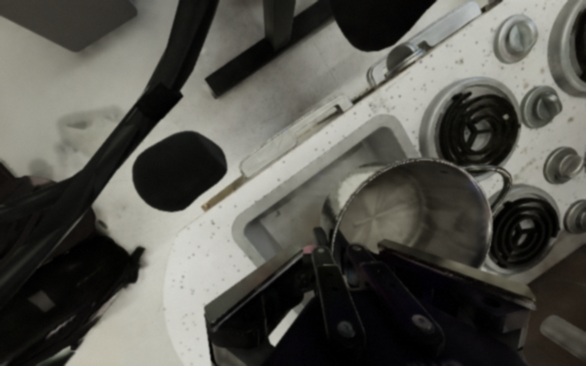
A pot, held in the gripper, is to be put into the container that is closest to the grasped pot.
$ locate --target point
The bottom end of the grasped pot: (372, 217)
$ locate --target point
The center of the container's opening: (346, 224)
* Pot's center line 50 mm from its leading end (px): (404, 238)
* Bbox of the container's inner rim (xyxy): [238, 121, 442, 315]
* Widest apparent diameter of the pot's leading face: 99 px
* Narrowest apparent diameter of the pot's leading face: 88 px
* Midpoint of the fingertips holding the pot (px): (325, 236)
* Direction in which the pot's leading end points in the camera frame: [-0.11, -0.17, 0.98]
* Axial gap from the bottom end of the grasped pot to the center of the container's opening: 47.5 mm
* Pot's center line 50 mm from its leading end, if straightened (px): (404, 237)
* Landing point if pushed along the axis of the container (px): (353, 205)
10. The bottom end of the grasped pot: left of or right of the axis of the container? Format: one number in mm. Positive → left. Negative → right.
-8.7
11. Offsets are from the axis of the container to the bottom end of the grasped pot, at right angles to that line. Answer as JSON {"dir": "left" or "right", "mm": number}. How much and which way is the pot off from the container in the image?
{"dir": "right", "mm": 8.7}
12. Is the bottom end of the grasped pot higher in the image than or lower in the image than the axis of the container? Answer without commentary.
Higher
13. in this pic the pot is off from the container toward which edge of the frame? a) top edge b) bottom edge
a
